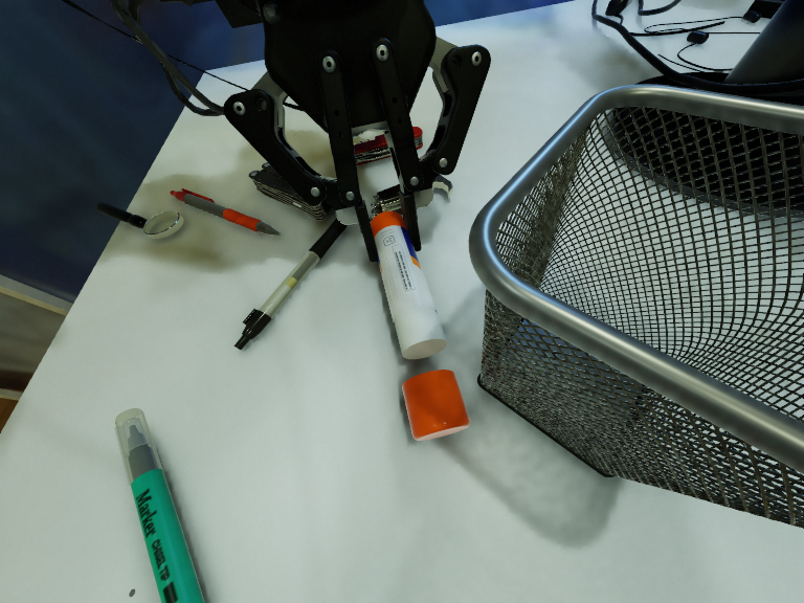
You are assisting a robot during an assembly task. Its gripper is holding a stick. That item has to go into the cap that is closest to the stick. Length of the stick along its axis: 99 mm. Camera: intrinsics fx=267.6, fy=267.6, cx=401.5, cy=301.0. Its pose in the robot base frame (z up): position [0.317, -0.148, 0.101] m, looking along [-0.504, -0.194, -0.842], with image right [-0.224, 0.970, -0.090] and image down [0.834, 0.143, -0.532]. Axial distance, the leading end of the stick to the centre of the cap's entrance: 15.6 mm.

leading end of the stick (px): [424, 349]
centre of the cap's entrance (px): [428, 380]
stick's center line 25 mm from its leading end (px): [413, 310]
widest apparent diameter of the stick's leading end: 46 px
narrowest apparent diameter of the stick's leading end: 16 px
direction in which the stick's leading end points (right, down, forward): [0.23, 0.82, -0.52]
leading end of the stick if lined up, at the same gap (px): [420, 352]
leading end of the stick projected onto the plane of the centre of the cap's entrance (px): [432, 377]
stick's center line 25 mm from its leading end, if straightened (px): [413, 310]

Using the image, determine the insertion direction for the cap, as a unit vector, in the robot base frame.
[0.90, 0.43, 0.00]

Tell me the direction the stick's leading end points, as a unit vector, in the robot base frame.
[0.90, 0.44, -0.02]

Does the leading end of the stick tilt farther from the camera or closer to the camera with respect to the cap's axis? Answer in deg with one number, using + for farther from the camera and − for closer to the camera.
+1.3

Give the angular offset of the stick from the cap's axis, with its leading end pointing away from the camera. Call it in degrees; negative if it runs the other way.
+1.3

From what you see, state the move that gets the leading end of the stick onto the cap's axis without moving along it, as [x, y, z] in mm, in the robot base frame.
[1.1, -2.3, -1.8]
